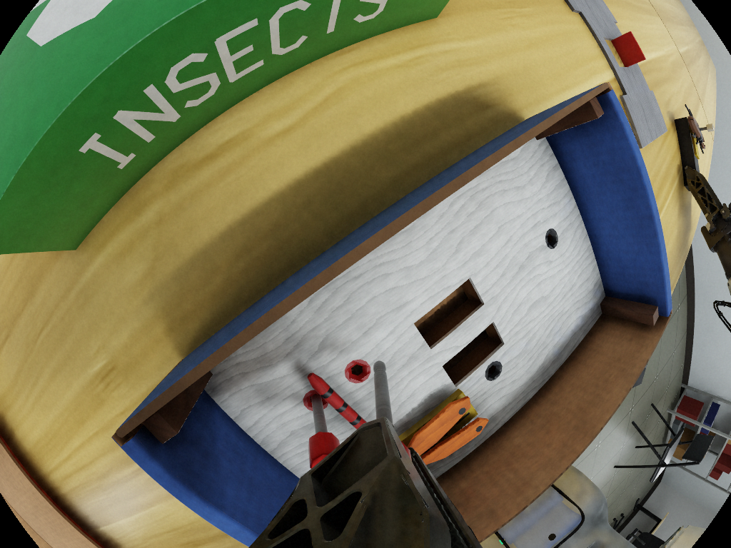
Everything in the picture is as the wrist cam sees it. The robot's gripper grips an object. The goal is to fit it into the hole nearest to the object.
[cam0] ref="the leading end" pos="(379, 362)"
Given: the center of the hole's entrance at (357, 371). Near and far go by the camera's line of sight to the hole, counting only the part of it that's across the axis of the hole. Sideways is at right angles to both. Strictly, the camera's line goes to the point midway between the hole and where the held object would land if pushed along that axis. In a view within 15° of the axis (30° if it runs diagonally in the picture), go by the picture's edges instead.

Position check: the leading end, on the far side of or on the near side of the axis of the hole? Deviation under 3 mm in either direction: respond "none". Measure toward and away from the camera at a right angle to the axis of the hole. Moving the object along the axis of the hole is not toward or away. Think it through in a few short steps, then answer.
Leading end at (379, 362), hole at (357, 371)
Gap along the axis ≈ 13.2 mm
Pushed straight in, it lands at (369, 349)
Its miss has a component of 13.8 px to the near side
Scale that way ≈ 2.38 px/mm
Offset = 13.8 / 2.38 = 5.8 mm
Answer: Near side

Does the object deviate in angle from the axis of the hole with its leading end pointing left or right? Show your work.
Leading end at (379, 362)
20 mm back along its center line: (382, 398)
If it were straight, that would be at (398, 389)
The difference has a component of 18.4 px left
At about 3.68 px/mm, that's 18.4 / 3.68 = 5.0 mm
Its back end leans asin(5.0 / 20) = 14° that way, so its leading end points right
Answer: Right

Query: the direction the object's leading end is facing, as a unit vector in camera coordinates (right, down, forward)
[-0.01, -0.23, 0.97]
